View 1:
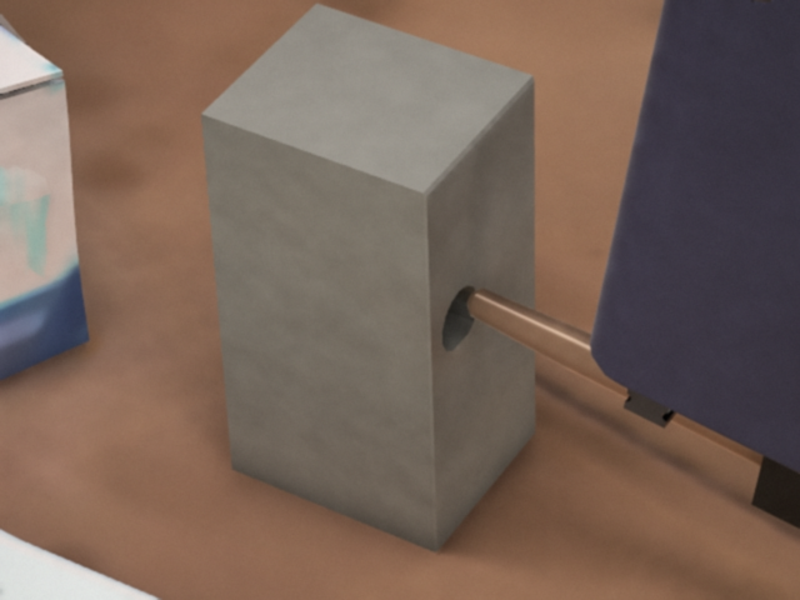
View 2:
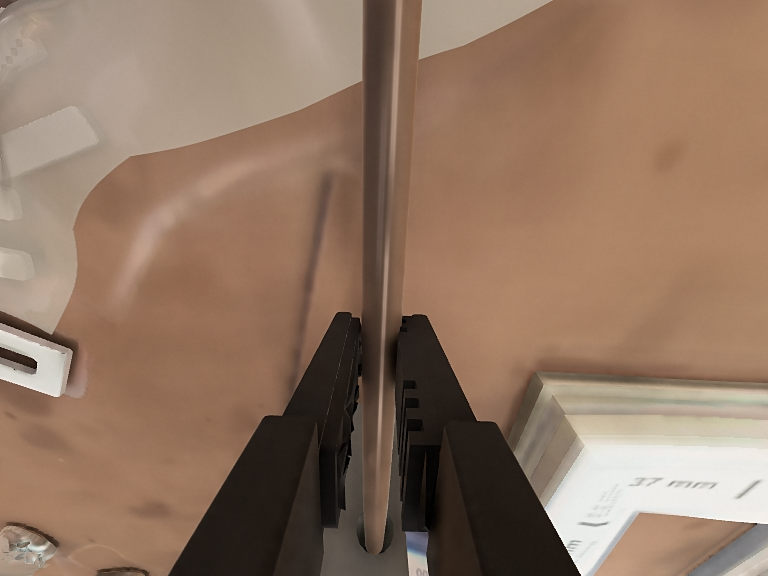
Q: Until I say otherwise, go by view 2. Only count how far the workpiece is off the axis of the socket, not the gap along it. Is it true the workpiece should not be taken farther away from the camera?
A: No
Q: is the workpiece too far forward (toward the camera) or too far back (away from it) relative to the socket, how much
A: too far forward, 5.4 mm
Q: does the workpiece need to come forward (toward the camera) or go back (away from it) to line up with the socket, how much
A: back, 5.4 mm
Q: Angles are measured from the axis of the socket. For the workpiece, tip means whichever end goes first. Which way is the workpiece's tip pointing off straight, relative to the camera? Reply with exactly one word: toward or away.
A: toward
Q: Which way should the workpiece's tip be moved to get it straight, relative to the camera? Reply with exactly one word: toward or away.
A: away
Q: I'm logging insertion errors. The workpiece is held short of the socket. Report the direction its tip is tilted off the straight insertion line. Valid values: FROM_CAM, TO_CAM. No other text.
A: TO_CAM
